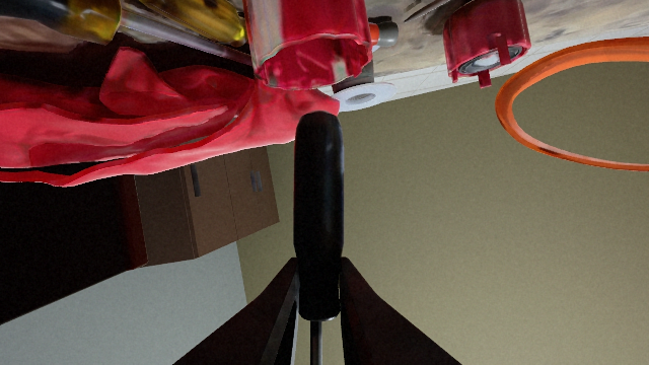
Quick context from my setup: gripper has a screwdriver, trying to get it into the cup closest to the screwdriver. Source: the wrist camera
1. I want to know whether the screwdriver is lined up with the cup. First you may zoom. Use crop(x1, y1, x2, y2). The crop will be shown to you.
crop(170, 30, 470, 330)
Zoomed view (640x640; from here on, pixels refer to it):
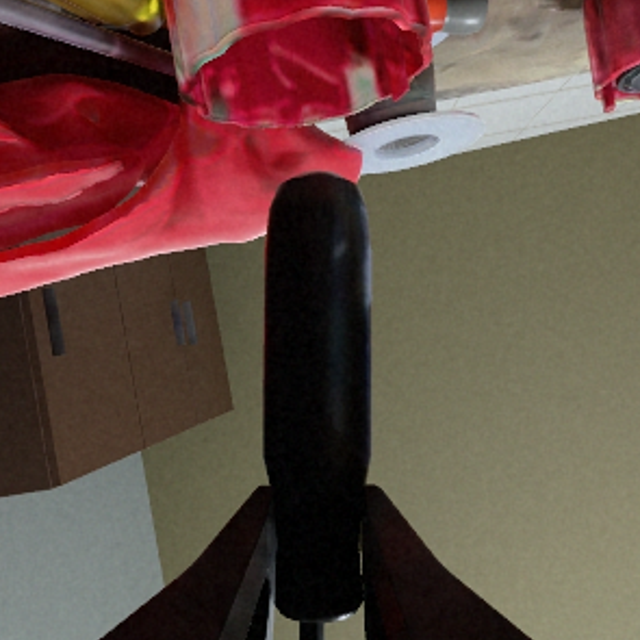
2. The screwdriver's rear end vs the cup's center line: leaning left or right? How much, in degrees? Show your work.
Leading end at [318, 179]
50 mm back along its center line: [318, 435]
If it were straight, that would be at [364, 429]
The difference has a component of 44.9 px left
At about 5.22 px/mm, that's 44.9 / 5.22 = 8.6 mm
Its rear end leans asin(8.6 / 50) = 10° that way, so its leading end points right
Final answer: left, 10 degrees
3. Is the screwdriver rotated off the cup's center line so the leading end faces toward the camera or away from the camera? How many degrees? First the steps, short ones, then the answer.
If it were straight, the screwdriver would be seen about 75° from end-on
It's seen about 69° from end-on
Its rear end leans 75 - 69 = 6° toward the camera, so its leading end points away from the camera
Final answer: away, 6 degrees
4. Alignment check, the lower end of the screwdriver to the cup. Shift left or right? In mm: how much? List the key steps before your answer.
Leading end at [318, 179], cup at [309, 79]
Gap along the axis ≈ 20.0 mm
Pushed straight in, it lands at [300, 80]
Its miss has a component of 9.2 px left
Scale that way ≈ 5.04 px/mm
Offset = 9.2 / 5.04 = 1.8 mm
Final answer: right, 1.8 mm
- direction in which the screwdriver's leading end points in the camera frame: [0.00, -0.99, 0.12]
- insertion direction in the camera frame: [-0.18, -0.98, 0.03]
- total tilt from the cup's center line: 12 degrees
